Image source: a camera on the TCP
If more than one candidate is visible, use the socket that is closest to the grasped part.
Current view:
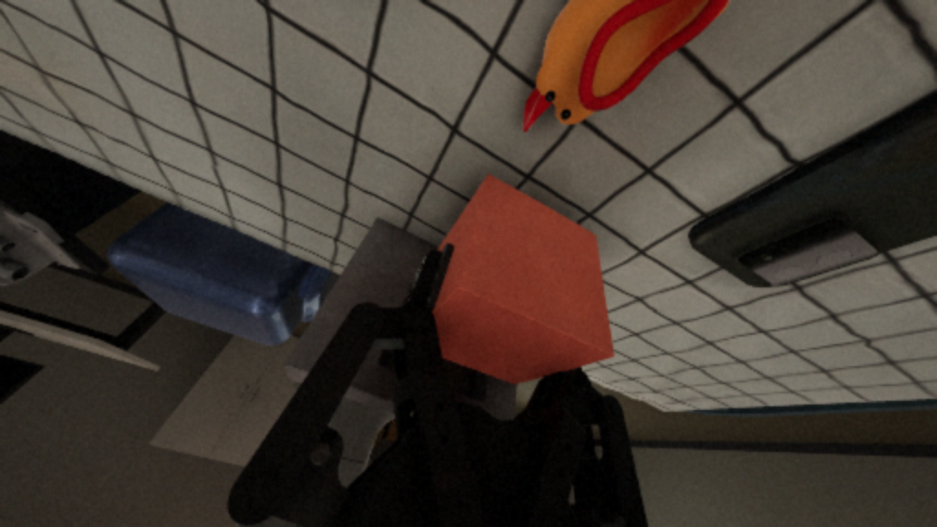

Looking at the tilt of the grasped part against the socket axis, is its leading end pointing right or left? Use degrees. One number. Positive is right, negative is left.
-1
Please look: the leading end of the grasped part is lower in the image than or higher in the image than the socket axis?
Higher
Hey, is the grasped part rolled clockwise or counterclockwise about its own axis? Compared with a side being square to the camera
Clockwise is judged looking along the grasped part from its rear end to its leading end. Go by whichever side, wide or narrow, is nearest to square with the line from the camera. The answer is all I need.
Counterclockwise
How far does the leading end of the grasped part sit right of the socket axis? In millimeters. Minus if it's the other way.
+5.2
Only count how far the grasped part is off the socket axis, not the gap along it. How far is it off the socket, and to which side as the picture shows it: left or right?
5.2 mm to the right
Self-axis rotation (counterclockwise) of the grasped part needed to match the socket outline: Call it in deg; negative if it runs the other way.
-1
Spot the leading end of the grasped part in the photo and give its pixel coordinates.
(473,310)
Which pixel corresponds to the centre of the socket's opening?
(448,329)
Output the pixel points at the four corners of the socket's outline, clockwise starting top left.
(418,266), (500,304), (484,402), (377,364)
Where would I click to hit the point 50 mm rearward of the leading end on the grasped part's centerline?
(519,273)
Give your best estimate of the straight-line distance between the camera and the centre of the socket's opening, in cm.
19.3 cm
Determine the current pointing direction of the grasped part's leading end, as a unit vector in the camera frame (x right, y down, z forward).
[-0.44, 0.50, 0.75]
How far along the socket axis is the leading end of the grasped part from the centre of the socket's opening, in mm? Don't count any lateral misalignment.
Unclear from this far: probably 13 to 33 mm. A closer look would settle it.
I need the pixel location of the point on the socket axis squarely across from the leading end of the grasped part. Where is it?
(465,315)
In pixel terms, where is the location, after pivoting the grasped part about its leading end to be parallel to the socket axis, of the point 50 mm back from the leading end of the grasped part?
(518,274)
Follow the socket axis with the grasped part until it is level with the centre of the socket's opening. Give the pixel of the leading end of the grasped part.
(456,324)
